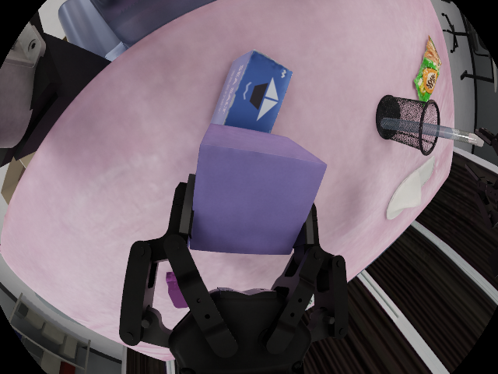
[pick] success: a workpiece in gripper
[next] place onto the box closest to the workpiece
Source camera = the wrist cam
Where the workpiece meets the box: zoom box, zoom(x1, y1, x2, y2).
zoom(110, 0, 420, 310)
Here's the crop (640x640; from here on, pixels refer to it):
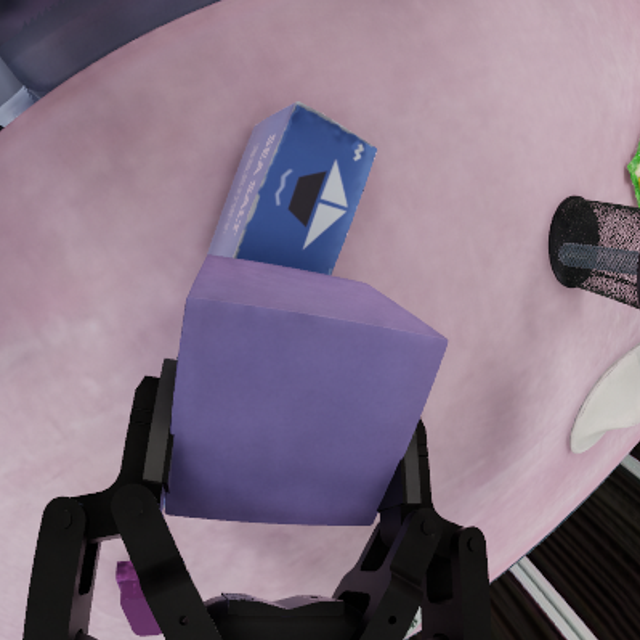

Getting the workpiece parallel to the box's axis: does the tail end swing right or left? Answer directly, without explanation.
right

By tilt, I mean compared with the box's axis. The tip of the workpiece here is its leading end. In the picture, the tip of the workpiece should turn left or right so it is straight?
left

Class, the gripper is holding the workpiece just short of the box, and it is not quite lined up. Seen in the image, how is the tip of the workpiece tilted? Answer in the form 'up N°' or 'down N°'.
up 2°

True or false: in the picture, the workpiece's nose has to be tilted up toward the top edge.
False

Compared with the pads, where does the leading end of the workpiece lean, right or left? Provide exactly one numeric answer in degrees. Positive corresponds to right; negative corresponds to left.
0

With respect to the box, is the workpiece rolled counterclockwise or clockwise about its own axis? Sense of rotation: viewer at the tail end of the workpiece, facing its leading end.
counterclockwise

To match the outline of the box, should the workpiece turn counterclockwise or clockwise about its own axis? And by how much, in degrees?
7° clockwise

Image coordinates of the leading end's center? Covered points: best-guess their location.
(271, 345)

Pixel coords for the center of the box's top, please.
(258, 335)

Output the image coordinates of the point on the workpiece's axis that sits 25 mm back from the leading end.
(277, 369)

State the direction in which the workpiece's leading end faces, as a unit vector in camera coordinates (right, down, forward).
[-0.13, -0.45, 0.88]

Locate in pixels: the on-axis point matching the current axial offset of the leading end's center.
(263, 342)

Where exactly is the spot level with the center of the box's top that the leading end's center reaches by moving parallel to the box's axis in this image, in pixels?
(266, 338)
